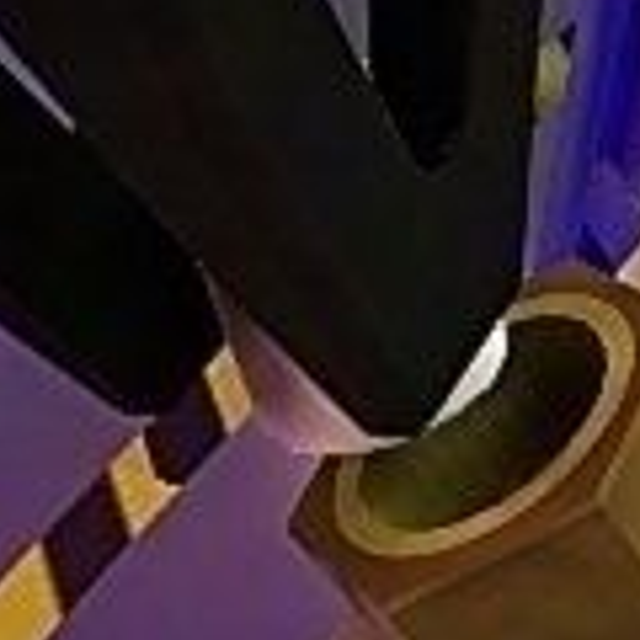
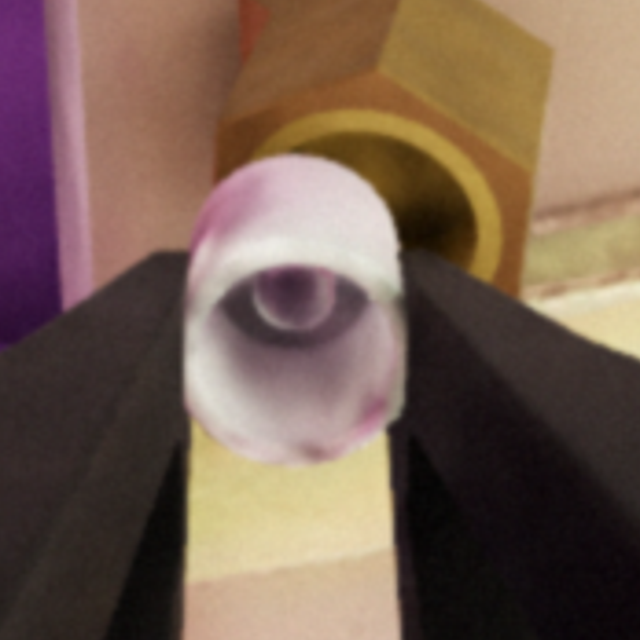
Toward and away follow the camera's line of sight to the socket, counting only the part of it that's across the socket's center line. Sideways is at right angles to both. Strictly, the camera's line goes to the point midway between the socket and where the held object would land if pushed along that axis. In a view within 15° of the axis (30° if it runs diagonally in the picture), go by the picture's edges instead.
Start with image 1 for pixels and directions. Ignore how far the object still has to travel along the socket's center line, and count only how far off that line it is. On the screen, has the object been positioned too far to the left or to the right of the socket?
It has been positioned too far to the left.
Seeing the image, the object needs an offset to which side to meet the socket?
The right
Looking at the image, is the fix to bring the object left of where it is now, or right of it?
The fix is to bring it right.
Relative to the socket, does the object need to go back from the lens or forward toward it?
Forward toward the lens, 3.8 mm.
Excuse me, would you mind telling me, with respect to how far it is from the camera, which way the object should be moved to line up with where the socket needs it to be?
Nearer the camera
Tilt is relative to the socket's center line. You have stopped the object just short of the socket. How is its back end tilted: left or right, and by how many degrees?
Right, 17°
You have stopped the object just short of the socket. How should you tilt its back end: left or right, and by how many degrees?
Left, 17°
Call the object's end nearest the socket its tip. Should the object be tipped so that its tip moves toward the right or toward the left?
Its tip should move toward the right.
